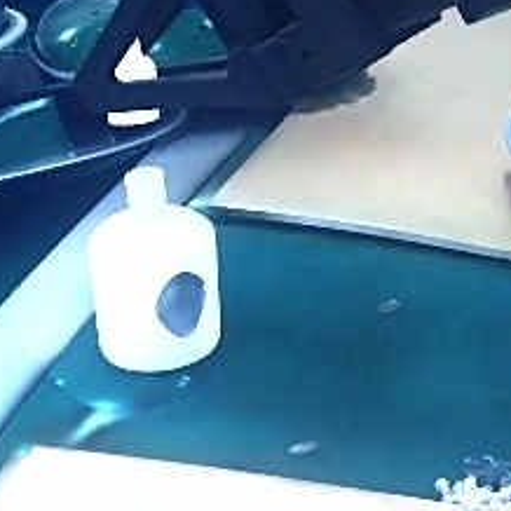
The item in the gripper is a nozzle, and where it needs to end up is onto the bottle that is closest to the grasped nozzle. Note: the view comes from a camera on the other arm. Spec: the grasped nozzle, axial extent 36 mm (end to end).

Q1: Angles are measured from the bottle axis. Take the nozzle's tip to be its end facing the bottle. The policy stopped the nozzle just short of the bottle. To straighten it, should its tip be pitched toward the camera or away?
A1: Its tip should be pitched away from the camera.
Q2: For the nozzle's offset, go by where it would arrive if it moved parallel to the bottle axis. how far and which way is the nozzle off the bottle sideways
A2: 1.3 mm left
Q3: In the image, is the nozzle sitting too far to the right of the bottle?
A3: No
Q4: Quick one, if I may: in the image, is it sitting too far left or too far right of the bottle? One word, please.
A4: left
